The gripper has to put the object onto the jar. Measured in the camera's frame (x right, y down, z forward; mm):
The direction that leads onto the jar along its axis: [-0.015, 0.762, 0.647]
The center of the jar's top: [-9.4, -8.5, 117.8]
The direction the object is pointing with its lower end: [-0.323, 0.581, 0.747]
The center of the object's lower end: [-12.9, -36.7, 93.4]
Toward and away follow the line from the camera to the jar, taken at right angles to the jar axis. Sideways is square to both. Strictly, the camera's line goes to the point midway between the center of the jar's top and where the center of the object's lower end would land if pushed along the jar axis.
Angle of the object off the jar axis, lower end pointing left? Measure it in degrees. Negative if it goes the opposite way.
+17
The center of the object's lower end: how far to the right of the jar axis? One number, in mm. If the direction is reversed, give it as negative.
-4.1
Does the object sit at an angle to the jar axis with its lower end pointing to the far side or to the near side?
far side
